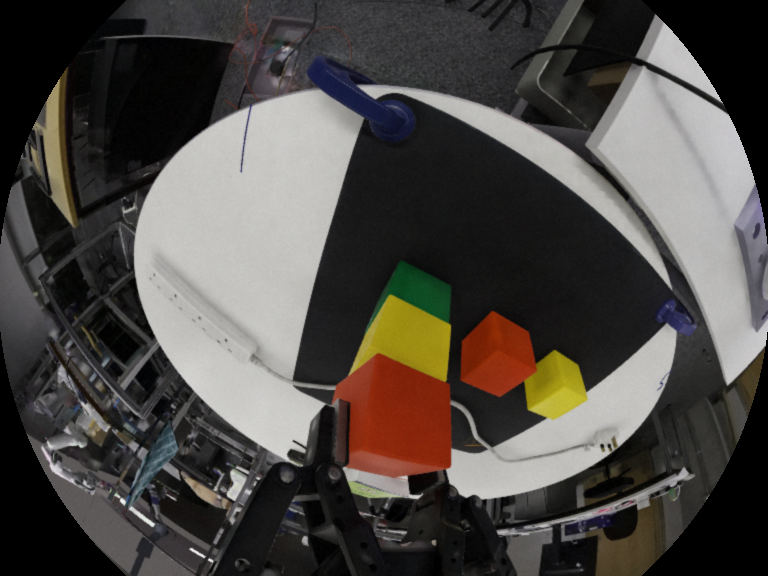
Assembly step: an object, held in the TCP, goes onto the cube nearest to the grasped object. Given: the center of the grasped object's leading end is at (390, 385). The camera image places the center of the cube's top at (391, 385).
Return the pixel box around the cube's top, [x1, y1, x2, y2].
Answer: [344, 347, 447, 412]
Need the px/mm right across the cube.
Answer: 1.6
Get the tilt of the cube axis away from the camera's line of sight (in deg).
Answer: 57.4
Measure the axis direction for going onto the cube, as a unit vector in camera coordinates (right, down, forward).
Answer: [0.23, -0.57, 0.79]
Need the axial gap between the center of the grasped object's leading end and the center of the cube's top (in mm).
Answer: 4.5
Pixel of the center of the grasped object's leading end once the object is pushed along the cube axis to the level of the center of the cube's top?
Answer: (392, 379)
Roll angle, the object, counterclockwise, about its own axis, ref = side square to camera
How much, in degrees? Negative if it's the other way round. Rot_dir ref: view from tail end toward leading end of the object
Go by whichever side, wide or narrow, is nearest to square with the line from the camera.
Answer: -31.6
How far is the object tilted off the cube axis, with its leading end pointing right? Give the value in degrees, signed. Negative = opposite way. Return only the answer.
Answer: -7.6
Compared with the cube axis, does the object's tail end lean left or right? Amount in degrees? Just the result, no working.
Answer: 7.6° right
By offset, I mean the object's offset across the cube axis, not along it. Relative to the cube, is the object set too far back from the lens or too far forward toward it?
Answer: Too far forward toward the lens, 6.8 mm.
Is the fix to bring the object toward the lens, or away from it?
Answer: Away from the lens, 6.8 mm.
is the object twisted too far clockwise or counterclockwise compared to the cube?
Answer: clockwise
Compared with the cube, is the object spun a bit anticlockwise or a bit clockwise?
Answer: clockwise
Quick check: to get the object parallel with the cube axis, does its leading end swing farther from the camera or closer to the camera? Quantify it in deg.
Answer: 4.0° farther
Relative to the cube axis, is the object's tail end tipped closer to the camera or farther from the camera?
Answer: Farther
